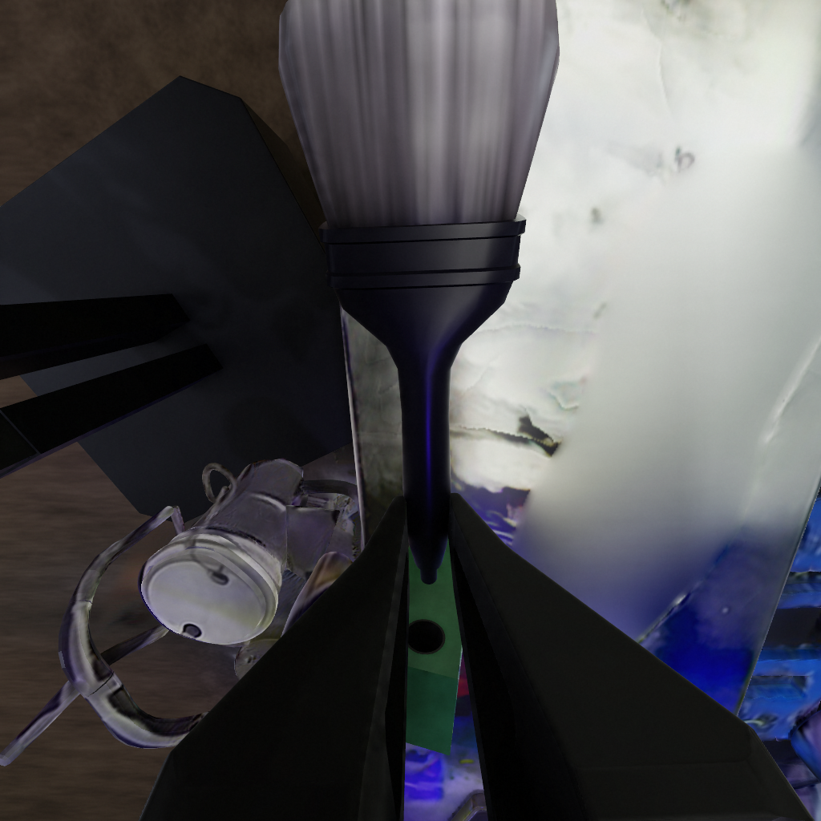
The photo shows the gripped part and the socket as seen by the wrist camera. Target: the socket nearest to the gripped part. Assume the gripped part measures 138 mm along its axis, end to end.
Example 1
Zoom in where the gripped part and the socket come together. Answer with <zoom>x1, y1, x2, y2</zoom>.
<zoom>220, 440, 520, 740</zoom>
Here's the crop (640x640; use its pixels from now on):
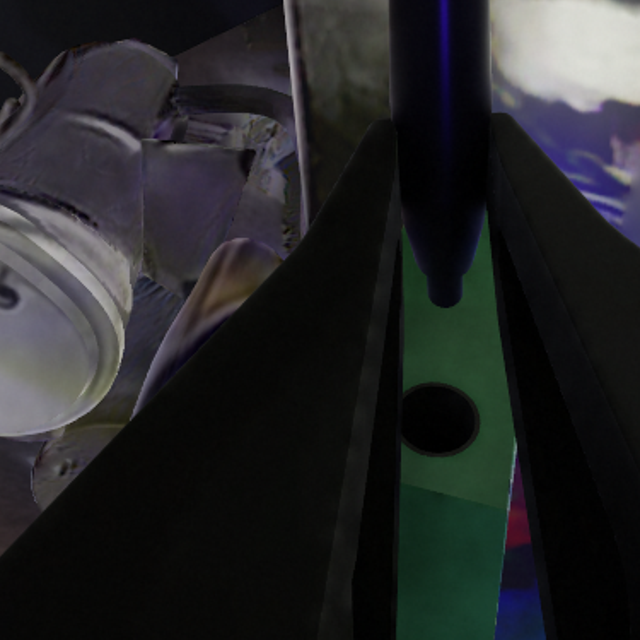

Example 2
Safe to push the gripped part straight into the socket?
No. Swing the gripped part's back end 3° to the right and 16° away from the viewer, pivoting on its leading end. Then guide it straight in.

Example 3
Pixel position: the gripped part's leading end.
(445, 291)

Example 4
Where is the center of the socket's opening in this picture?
(435, 418)

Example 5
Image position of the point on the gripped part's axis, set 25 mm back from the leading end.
(442, 189)

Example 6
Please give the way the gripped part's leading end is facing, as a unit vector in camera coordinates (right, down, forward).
[0.04, 0.82, 0.58]

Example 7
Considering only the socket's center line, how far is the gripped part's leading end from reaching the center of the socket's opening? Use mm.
27.0 mm

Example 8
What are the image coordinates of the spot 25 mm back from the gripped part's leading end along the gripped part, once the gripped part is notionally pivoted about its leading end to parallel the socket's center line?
(453, 155)

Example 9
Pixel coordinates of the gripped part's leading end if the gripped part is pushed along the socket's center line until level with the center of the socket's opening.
(437, 419)

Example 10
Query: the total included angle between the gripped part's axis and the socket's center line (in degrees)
16
